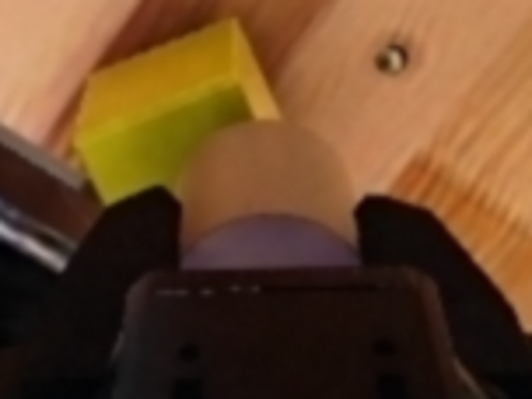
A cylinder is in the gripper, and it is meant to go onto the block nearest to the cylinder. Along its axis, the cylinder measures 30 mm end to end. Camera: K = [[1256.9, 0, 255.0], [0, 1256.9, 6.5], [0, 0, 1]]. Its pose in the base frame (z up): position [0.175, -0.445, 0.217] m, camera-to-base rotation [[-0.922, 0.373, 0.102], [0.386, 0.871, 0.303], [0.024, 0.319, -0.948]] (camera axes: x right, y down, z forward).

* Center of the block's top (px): [186, 179]
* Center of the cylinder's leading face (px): [265, 199]
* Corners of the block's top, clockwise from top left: [69, 140], [235, 74], [300, 217], [139, 278]
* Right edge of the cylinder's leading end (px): [356, 199]
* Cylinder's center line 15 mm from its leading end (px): [267, 248]
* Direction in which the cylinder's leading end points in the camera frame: [-0.01, -0.35, 0.94]
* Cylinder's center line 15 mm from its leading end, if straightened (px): [268, 246]
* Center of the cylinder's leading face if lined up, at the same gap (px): [185, 196]
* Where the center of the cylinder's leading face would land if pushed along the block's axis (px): [264, 182]
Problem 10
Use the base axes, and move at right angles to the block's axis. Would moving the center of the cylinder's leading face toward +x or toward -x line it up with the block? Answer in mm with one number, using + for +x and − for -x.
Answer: +12
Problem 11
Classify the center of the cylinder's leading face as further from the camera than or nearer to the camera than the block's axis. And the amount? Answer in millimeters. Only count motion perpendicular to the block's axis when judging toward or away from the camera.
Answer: 1 mm further
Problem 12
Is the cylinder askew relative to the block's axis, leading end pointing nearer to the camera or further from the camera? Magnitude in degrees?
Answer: 2 deg nearer
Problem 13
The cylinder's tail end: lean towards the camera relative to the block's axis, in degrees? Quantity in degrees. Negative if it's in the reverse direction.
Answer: -2
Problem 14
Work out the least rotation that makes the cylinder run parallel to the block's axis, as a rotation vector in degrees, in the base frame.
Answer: [2, -1, 0]
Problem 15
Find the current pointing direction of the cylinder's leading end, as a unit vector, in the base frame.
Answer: [-0.02, -0.03, -1.00]
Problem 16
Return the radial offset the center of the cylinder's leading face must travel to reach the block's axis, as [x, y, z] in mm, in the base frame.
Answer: [11.6, -5.6, 0.0]
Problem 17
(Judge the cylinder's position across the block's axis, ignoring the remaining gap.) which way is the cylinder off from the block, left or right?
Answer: right
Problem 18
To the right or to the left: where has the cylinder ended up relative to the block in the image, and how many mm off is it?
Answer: To the right, 13 mm
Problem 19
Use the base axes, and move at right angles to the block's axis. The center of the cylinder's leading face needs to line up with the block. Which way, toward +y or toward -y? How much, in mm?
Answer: 6 mm -y
